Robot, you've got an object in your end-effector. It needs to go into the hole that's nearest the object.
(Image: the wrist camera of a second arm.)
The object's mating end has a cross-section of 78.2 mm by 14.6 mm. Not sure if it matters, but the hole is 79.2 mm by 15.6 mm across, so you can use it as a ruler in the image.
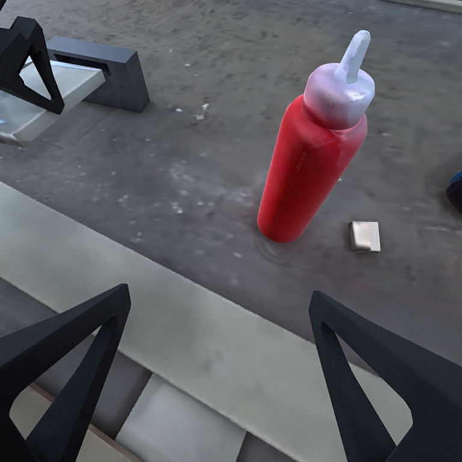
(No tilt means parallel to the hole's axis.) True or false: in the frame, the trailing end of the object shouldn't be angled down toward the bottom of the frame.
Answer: False
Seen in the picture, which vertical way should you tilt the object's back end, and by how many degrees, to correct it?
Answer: Down, 4°
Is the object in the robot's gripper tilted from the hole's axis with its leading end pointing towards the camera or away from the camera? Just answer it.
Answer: away
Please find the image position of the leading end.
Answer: (77, 70)
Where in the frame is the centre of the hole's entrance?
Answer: (82, 64)
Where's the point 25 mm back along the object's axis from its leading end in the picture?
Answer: (66, 78)
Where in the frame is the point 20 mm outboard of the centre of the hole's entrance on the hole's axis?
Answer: (74, 72)
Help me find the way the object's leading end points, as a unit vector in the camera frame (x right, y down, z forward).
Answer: [0.24, -0.80, 0.55]
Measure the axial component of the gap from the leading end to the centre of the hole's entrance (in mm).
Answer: 13.2
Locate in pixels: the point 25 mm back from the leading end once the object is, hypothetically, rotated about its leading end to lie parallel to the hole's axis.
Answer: (66, 80)
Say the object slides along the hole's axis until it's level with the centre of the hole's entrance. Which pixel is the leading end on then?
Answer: (82, 65)
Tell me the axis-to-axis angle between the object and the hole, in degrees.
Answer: 5
